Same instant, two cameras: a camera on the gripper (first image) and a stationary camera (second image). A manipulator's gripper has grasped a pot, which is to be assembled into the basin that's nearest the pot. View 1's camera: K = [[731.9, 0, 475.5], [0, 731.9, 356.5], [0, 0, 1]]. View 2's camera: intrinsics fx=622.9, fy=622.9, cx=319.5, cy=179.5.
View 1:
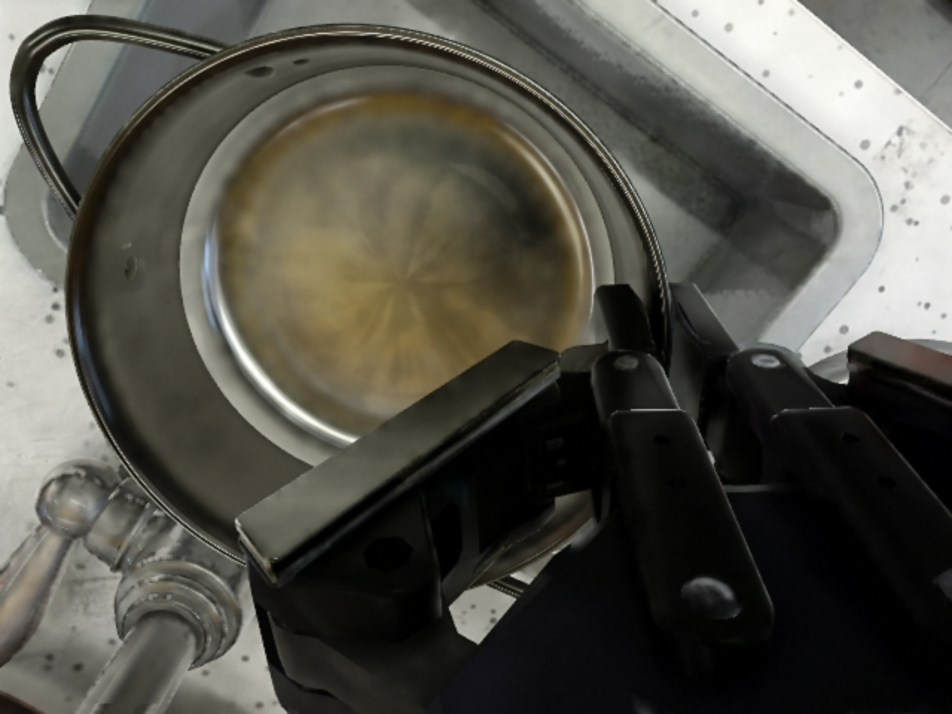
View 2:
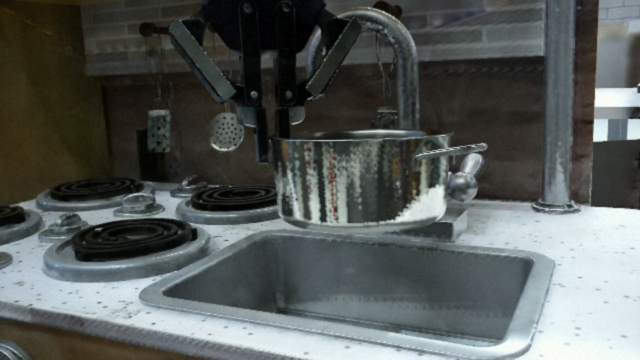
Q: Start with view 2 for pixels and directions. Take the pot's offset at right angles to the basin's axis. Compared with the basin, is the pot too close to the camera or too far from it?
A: Too far

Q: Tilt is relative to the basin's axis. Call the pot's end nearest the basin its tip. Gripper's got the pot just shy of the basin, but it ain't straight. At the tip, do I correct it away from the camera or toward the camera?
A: Away

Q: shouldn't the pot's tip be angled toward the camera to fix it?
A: no

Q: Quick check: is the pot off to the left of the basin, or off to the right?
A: It's off to the right.
